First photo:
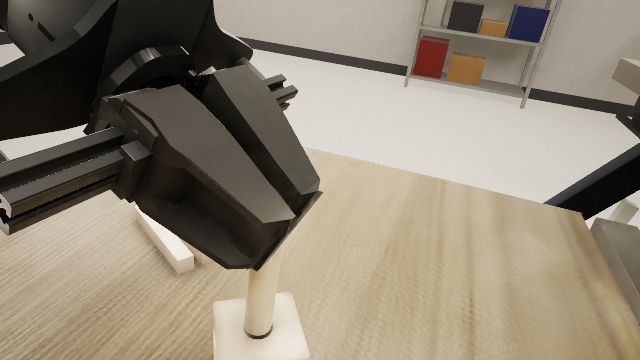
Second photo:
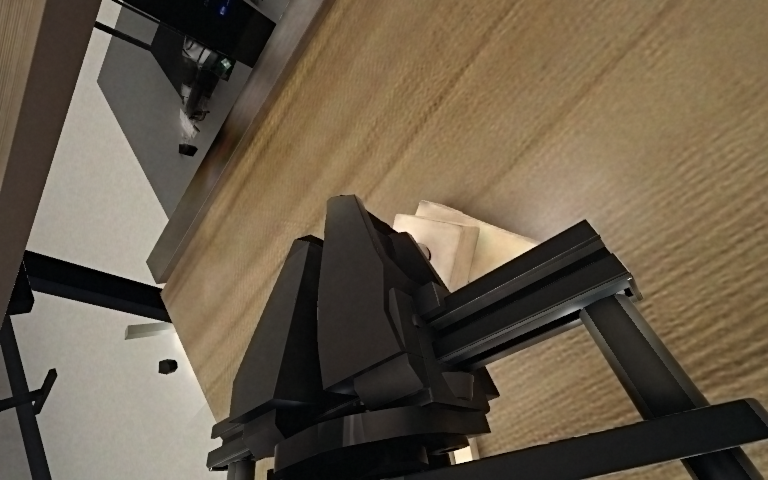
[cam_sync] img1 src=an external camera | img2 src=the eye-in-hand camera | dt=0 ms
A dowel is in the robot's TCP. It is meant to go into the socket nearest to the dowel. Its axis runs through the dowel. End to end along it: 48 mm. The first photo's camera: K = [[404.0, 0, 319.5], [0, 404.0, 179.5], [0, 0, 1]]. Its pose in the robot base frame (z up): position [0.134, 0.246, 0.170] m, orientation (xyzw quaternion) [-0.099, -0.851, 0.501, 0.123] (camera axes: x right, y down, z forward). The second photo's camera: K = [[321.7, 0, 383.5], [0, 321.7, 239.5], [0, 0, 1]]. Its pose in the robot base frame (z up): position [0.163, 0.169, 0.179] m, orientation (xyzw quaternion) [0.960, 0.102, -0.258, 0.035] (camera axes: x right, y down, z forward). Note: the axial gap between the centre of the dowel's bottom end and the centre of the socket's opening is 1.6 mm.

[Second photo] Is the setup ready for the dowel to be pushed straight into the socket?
Not yet. Tilt the dowel's tail end 4 deg down in the image, pivoting on its leading end. Then push it straight in.
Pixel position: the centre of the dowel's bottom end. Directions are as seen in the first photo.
(257, 324)
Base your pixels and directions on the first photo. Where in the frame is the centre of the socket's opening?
(258, 327)
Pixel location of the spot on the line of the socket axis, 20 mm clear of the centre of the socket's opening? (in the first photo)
(260, 282)
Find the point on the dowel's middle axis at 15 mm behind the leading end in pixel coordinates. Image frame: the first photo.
(261, 293)
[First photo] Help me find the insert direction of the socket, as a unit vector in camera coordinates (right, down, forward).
[-0.11, 0.88, 0.47]
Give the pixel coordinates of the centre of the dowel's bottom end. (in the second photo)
(418, 255)
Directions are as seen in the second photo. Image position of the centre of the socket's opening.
(419, 255)
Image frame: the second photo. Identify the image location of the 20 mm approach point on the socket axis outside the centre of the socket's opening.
(396, 259)
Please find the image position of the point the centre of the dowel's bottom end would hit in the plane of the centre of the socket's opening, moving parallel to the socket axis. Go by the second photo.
(420, 255)
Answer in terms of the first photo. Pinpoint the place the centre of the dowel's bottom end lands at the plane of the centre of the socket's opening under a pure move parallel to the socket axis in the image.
(257, 328)
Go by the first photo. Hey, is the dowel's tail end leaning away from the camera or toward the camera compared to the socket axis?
toward
